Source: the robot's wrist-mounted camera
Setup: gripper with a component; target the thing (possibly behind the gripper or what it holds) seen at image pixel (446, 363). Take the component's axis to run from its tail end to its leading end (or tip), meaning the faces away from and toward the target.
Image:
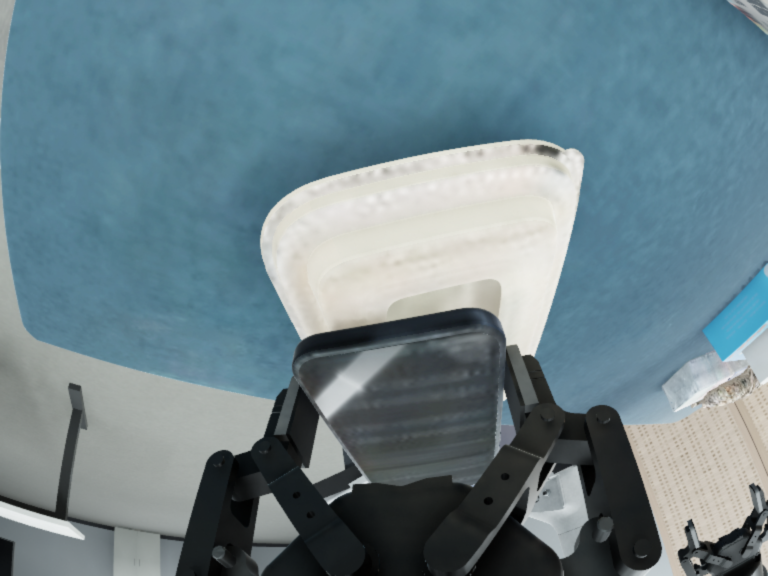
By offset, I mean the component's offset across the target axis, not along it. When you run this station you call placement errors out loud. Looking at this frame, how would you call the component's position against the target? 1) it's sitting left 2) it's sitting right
1
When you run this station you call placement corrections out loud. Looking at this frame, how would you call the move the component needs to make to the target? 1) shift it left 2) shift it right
2
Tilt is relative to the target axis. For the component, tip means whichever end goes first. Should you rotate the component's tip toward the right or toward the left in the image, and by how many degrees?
Toward the left, 7°
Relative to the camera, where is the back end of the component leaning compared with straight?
Toward the camera
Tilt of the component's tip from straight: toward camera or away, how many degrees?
Away, 8°
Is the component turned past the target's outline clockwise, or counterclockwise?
counterclockwise
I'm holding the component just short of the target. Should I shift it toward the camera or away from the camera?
I should shift it toward the camera.
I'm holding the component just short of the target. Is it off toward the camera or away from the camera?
It's off away from the camera.
